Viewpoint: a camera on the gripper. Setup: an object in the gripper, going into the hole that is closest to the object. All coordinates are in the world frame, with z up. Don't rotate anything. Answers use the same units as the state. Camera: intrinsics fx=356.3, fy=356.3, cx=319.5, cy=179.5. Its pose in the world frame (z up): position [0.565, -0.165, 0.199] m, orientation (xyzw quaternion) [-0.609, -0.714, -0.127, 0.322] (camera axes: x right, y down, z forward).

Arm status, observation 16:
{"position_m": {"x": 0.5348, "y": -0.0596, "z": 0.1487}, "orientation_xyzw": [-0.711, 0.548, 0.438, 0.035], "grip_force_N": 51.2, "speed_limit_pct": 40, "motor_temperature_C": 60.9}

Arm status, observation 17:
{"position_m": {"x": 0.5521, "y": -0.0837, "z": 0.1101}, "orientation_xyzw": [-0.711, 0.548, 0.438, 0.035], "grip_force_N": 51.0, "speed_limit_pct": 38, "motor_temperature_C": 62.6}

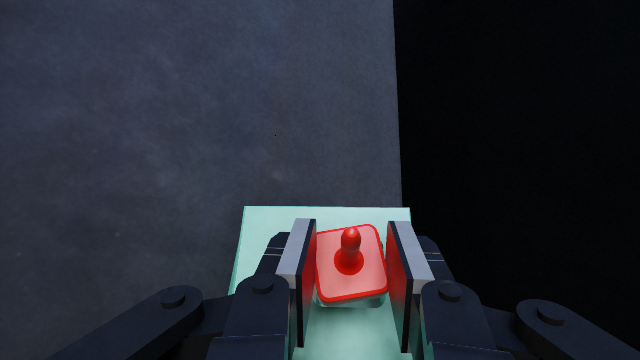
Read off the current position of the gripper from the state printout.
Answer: {"x": 0.5521, "y": -0.0837, "z": 0.1101}

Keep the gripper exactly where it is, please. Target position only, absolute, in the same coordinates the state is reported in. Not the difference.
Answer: {"x": 0.5521, "y": -0.0837, "z": 0.1101}

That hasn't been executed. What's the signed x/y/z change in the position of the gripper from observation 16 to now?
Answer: {"x": 0.0173, "y": -0.0241, "z": -0.0386}

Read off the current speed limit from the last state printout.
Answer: 38%
